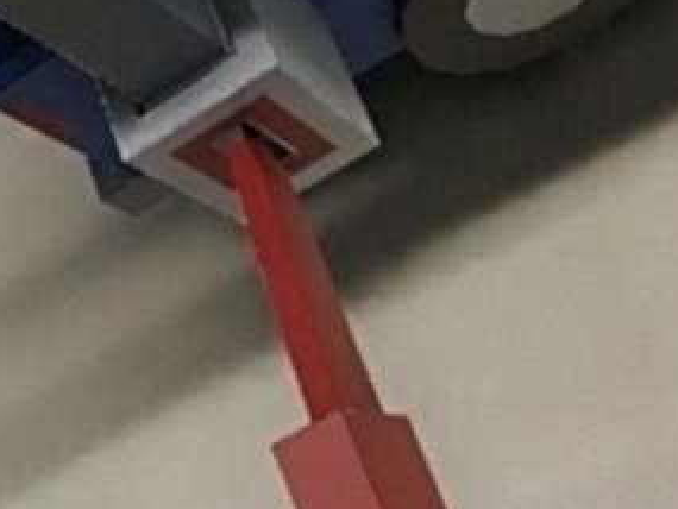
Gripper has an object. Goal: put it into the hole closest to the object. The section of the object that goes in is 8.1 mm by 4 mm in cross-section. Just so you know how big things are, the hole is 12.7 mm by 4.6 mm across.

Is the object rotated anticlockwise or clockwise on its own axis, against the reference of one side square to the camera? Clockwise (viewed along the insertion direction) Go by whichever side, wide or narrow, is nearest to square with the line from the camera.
anticlockwise
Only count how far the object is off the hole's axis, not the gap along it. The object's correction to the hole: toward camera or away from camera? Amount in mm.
Away from camera, 6.4 mm.
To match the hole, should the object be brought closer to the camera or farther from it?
Farther
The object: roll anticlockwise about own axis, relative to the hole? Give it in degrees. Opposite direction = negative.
3
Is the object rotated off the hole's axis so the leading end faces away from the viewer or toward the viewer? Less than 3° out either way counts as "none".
toward
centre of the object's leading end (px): [247, 144]
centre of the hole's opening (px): [256, 150]
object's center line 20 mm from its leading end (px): [306, 293]
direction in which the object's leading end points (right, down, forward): [-0.39, -0.91, 0.16]
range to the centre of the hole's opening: 16.6 cm
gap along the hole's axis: 2.4 mm
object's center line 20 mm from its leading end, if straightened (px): [302, 289]
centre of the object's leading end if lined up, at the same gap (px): [262, 166]
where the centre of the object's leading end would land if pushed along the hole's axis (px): [241, 128]
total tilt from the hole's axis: 5°
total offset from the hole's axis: 6.5 mm
